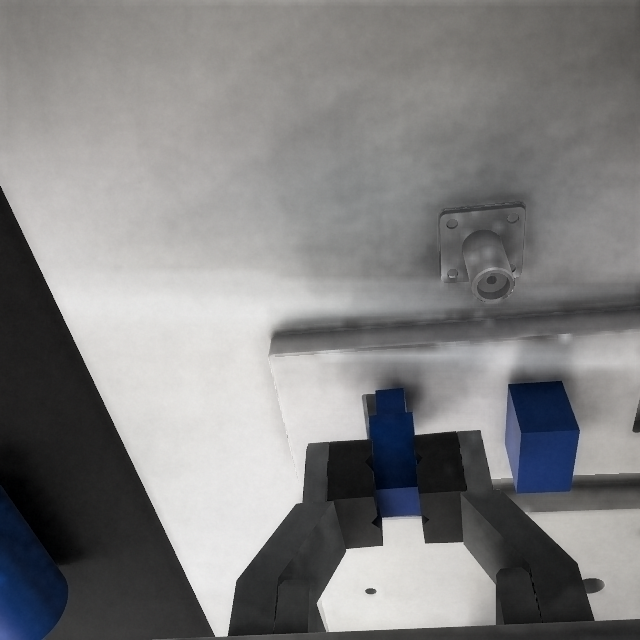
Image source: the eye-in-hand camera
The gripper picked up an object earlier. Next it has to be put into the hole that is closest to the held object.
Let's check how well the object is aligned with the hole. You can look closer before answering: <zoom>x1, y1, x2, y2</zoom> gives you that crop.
<zoom>260, 320, 510, 570</zoom>
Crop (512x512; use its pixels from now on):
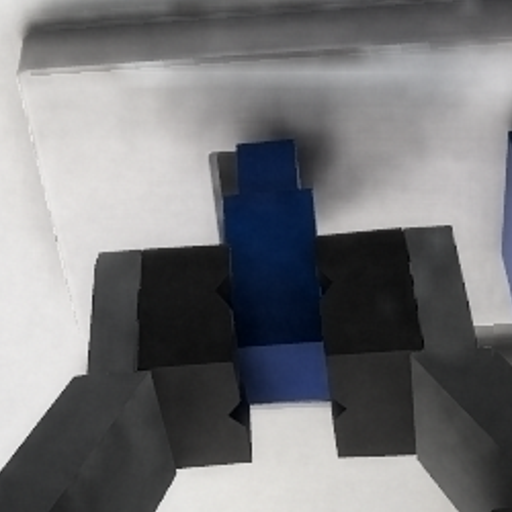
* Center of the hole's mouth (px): x=246, y=208
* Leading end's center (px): x=273, y=196
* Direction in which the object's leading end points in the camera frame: [0.04, -0.61, 0.79]
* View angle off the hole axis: 47°
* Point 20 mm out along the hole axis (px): x=250, y=340
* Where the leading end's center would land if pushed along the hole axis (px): x=272, y=180
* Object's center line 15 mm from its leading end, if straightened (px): x=278, y=295

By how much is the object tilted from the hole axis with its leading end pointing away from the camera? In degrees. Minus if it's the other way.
0

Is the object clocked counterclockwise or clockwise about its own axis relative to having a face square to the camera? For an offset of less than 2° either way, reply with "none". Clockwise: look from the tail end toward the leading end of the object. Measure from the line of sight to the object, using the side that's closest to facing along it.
Counterclockwise

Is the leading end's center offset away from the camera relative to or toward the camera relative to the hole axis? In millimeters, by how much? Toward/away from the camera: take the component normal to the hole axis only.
4.7 mm toward

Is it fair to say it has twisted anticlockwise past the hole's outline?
Yes
